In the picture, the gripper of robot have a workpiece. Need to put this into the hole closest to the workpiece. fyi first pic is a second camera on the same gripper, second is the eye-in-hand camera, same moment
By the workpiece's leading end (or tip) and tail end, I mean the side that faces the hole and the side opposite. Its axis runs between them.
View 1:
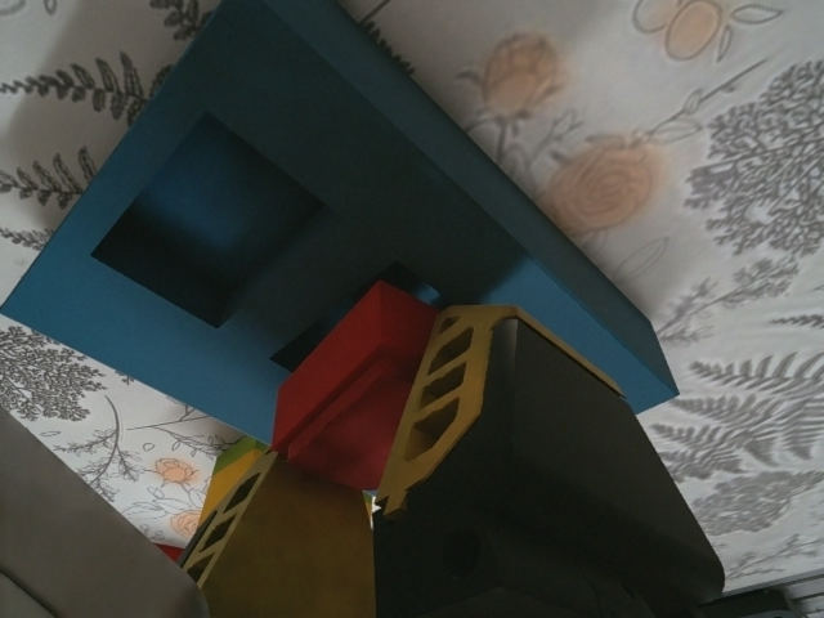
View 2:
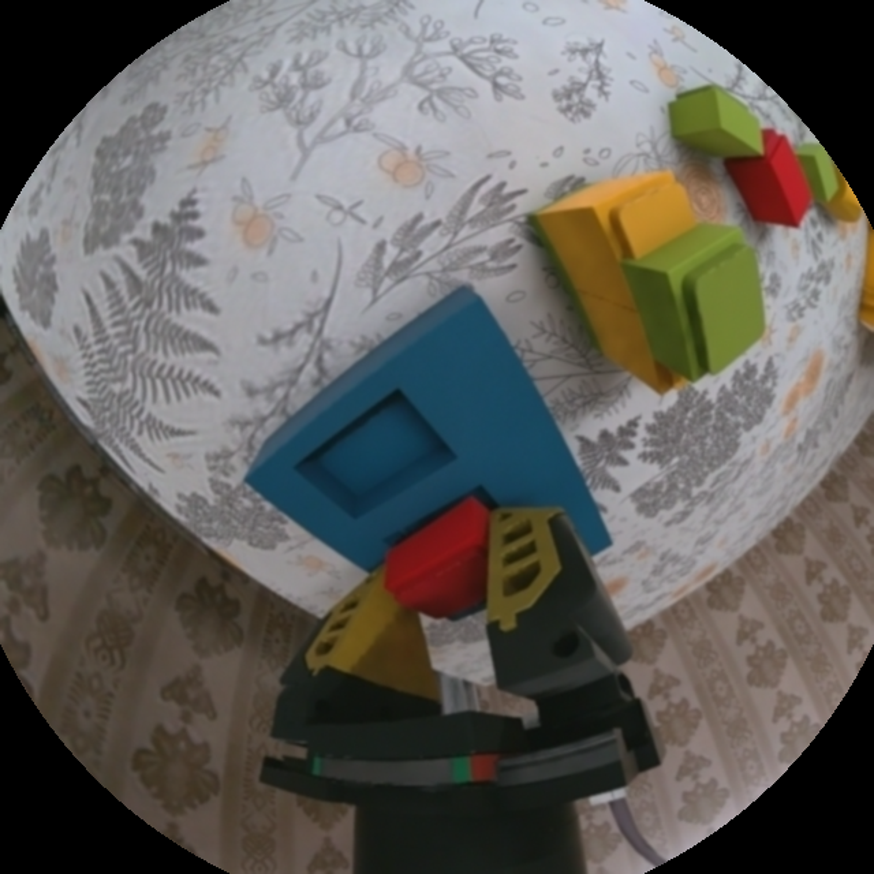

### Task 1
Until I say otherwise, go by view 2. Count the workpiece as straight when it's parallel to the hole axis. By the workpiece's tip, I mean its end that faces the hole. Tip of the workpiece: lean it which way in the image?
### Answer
Left
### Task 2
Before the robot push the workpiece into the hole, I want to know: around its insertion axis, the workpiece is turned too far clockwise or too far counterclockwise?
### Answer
Too far counterclockwise
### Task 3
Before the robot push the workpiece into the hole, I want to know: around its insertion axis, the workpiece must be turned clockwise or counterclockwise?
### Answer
Clockwise
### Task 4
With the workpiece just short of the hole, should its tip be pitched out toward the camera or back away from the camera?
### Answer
Out toward the camera
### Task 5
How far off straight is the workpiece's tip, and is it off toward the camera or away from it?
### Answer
2°, away from the camera
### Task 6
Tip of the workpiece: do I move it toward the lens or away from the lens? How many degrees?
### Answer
Toward the lens, 2°
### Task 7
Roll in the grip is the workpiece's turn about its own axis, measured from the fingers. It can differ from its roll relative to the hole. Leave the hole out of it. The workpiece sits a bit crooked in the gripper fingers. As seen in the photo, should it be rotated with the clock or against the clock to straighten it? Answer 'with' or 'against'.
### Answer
with
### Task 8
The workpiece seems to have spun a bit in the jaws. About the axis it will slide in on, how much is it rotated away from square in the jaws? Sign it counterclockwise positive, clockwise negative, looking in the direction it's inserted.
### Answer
8°
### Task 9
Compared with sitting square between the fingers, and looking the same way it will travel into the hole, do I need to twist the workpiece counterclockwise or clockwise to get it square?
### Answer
clockwise
